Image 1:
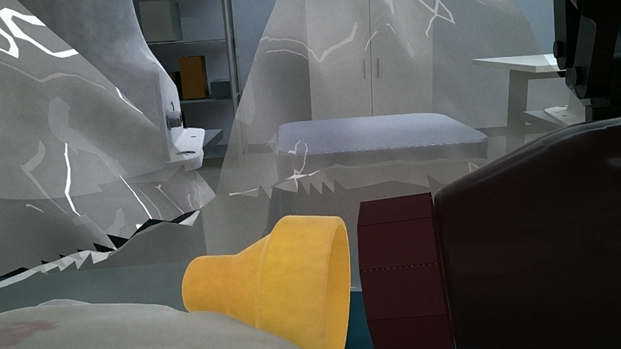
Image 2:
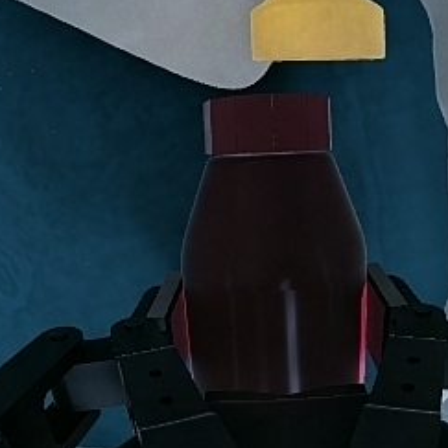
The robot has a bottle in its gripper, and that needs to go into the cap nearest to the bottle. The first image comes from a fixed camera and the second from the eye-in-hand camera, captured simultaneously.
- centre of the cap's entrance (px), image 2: (318, 58)
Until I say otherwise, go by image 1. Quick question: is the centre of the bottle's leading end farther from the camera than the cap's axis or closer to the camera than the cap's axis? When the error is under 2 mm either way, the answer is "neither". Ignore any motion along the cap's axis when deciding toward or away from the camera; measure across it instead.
closer
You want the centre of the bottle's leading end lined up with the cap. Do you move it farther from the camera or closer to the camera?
farther
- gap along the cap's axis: 12.1 mm
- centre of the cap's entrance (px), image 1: (339, 293)
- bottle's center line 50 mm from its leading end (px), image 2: (274, 266)
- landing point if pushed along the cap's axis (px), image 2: (265, 59)
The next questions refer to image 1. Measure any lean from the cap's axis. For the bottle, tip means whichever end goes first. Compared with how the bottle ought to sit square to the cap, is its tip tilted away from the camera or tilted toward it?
Away from the camera
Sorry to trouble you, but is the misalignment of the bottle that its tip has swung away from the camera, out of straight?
Yes
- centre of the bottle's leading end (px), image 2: (266, 99)
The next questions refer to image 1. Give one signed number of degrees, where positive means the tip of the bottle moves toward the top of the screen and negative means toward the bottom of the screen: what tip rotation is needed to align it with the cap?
8
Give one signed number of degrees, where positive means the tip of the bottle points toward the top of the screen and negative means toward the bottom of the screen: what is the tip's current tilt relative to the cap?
-8
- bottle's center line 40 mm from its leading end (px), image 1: (564, 260)
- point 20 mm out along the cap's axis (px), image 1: (412, 297)
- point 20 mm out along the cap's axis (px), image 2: (320, 119)
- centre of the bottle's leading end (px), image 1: (375, 278)
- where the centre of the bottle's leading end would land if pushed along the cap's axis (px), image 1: (324, 276)
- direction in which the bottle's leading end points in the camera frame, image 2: [-0.05, -0.99, -0.11]
